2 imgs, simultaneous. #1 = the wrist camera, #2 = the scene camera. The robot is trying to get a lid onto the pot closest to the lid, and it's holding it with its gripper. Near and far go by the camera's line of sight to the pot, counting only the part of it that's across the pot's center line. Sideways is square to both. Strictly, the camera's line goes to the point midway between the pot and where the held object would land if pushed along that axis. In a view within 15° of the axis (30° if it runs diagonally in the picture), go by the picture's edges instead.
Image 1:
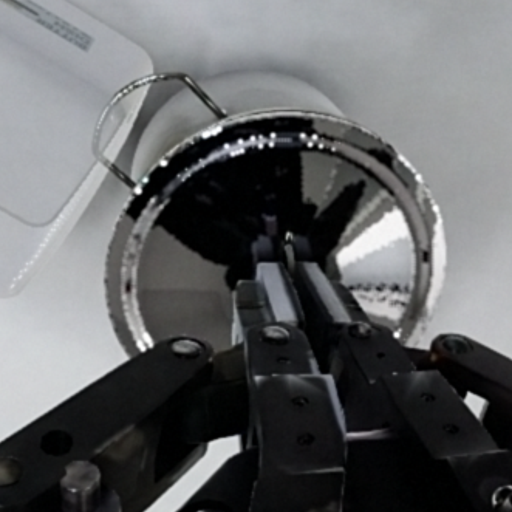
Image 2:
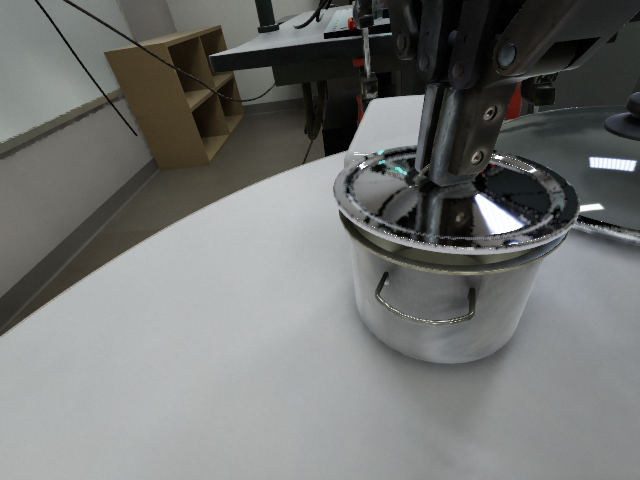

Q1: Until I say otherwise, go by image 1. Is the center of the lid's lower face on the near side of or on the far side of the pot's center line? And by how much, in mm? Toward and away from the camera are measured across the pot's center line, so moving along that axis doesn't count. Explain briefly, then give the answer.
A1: Image 1: leading end at (280, 284), pot at (277, 271)
Image 2: leading end at (443, 187), pot at (443, 198)
Let g be the gap along the axis, d the offset away from image 1's camera, and s the offset to the right in image 1
s ≈ -0.3 mm
In image 1 it looks 3.7 mm out along the axis: 0.55 g + 0.84 d = 3.7
In image 2 it looks 4.8 mm out along the axis: 0.85 g - 0.45 d - 0.26 s = 4.8
Solving: g = 5.9 mm, d = 0.6 mm
So: 0.6 mm to the far side
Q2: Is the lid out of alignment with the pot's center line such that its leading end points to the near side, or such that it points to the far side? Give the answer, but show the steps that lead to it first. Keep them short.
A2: If it were straight, the lid would be seen about 35° from end-on
It's seen about 30° from end-on
Its rear end leans 35 - 30 = 5° to the near side, so its leading end points to the far side
So: Far side
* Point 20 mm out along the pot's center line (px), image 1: (289, 311)
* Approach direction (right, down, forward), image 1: [0.01, -0.49, 0.87]
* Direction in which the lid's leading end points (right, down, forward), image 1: [0.04, -0.42, 0.91]
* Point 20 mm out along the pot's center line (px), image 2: (447, 158)
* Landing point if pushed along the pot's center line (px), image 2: (441, 198)
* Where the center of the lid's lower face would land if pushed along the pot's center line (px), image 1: (276, 273)
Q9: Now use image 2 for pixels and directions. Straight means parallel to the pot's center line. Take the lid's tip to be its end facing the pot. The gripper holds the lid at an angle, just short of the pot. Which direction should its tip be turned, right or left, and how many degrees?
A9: Right, 2 degrees
